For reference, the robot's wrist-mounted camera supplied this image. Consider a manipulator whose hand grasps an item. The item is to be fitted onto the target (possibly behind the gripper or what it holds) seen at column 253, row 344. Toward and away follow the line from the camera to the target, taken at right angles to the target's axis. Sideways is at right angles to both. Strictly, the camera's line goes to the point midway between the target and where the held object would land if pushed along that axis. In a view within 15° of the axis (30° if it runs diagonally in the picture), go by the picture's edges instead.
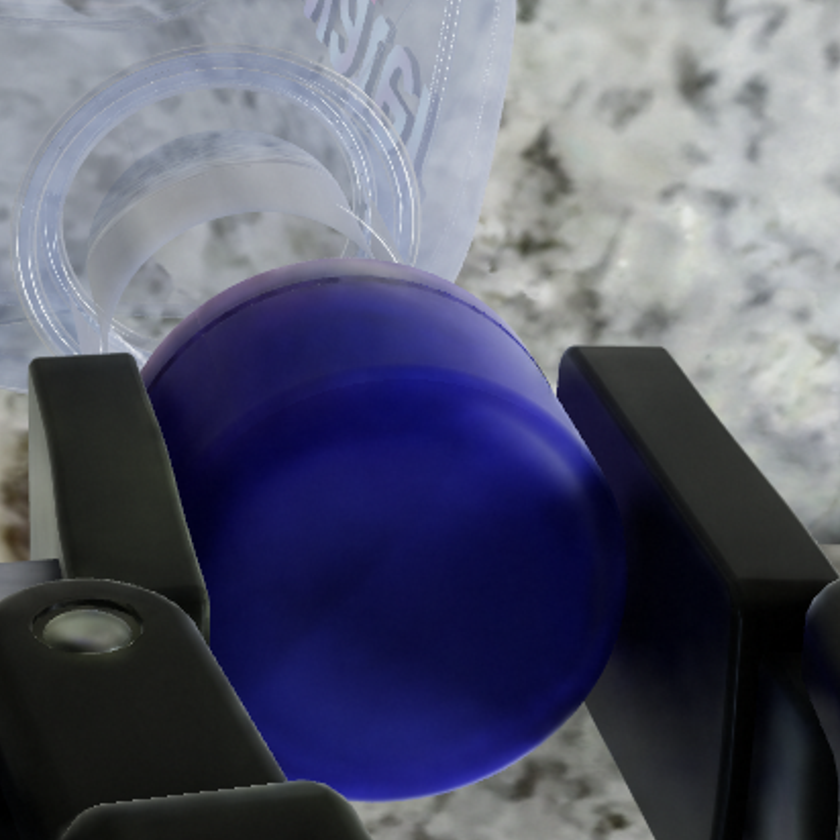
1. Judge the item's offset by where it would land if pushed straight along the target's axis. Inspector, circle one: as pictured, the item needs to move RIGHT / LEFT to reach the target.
Left

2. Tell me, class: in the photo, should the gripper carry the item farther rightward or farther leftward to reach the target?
It should carry it farther leftward.

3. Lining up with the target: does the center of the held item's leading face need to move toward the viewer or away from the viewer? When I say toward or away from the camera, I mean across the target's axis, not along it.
toward

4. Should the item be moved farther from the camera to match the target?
No

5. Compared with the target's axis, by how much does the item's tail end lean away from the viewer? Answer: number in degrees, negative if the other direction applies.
-6

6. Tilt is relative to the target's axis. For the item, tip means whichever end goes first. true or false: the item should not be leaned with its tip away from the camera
true

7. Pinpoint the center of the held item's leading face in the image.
(332, 463)

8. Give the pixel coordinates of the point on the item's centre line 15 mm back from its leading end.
(373, 561)

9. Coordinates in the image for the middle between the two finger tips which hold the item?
(334, 480)

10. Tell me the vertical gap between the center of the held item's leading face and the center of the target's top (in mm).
13.3

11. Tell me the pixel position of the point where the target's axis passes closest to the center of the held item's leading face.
(285, 432)

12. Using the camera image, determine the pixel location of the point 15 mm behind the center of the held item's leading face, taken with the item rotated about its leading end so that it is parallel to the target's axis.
(378, 580)

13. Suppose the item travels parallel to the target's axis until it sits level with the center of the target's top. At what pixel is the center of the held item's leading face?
(297, 374)
